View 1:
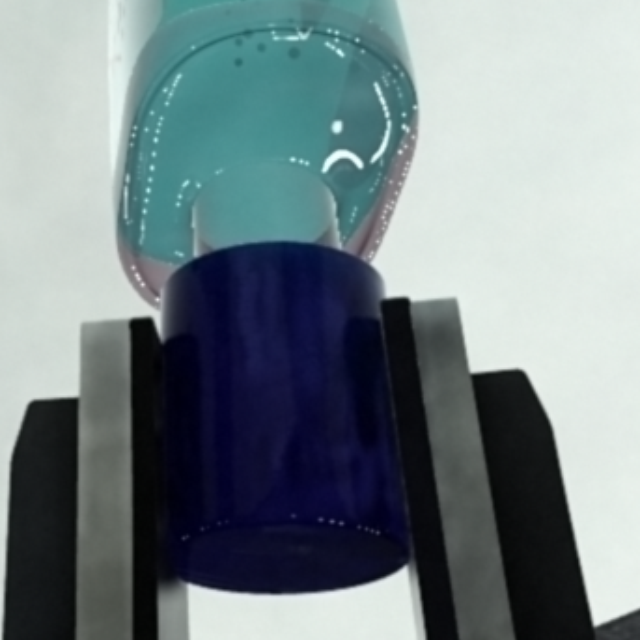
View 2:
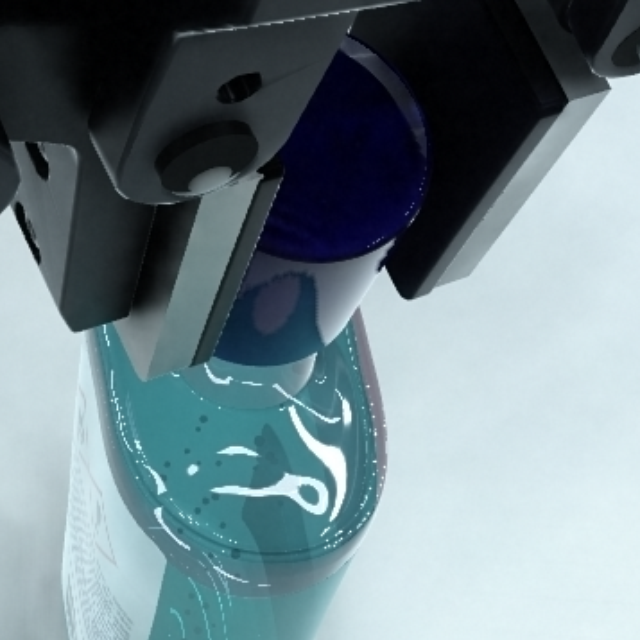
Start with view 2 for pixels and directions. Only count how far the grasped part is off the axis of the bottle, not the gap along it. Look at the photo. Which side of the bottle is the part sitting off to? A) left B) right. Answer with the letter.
A

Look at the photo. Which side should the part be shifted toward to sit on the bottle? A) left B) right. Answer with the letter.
B

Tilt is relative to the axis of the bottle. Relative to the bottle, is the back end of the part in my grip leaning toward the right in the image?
Yes

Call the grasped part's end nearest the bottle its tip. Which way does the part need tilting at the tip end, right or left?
Right

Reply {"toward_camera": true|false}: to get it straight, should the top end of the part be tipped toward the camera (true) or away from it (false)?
{"toward_camera": false}

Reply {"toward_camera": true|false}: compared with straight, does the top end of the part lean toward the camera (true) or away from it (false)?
{"toward_camera": true}

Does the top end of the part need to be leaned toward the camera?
No

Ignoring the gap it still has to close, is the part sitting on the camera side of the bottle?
No
